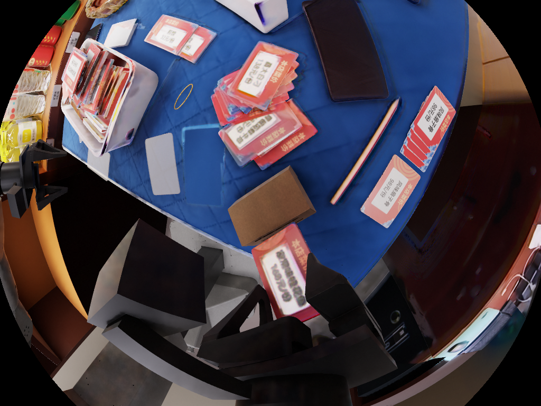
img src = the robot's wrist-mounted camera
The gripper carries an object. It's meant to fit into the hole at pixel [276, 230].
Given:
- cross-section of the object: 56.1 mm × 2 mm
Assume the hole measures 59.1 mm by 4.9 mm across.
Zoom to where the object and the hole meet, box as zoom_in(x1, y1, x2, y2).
zoom_in(180, 160, 380, 360)
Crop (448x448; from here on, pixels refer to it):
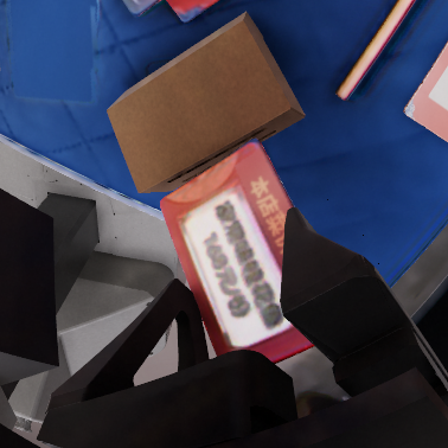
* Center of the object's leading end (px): [206, 170]
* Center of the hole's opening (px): [215, 156]
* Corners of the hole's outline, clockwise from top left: [166, 182], [265, 127], [268, 128], [170, 182]
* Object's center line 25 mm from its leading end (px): [226, 218]
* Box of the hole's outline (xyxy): [166, 127, 268, 182]
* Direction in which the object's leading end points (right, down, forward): [-0.35, -0.73, 0.59]
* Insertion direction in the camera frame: [-0.40, -0.85, 0.34]
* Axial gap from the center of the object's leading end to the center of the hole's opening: 8.1 mm
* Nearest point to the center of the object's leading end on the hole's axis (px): [222, 171]
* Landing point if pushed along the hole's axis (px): [198, 154]
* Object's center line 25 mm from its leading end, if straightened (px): [229, 221]

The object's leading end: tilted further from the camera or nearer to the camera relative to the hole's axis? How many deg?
17° further

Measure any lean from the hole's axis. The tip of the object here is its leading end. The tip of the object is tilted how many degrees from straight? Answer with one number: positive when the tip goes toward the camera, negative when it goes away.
-17°

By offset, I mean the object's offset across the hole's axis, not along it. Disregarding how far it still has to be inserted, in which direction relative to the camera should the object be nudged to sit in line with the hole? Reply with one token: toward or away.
away

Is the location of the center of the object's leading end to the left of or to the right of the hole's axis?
Left

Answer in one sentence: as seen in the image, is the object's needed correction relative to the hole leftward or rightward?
Its needed correction is rightward.

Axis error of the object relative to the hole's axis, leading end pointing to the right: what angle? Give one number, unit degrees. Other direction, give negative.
1

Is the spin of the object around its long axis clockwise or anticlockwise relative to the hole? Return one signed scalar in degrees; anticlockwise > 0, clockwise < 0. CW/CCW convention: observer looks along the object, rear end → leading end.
0
